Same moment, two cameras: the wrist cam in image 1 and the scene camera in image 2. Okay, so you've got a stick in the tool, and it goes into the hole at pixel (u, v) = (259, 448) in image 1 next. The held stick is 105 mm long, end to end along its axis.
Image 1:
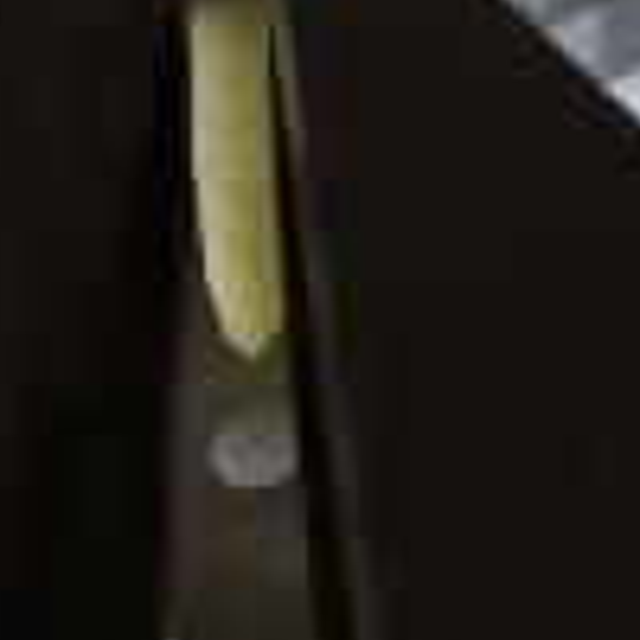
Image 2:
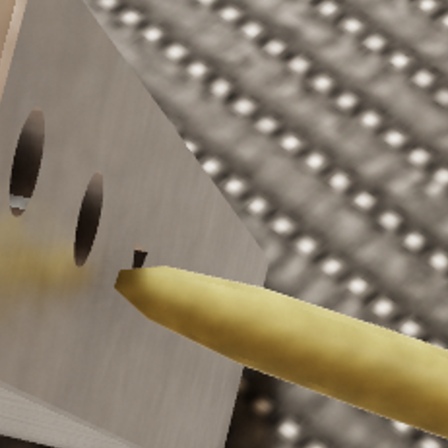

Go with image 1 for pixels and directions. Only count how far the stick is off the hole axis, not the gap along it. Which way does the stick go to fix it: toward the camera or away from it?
Toward the camera, 7 mm.
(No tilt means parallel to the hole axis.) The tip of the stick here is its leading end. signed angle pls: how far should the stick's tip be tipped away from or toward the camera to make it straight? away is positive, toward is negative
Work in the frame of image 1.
+16°
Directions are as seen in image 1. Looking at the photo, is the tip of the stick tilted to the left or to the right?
To the right.
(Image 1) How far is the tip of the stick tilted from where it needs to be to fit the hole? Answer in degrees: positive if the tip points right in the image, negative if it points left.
+2°
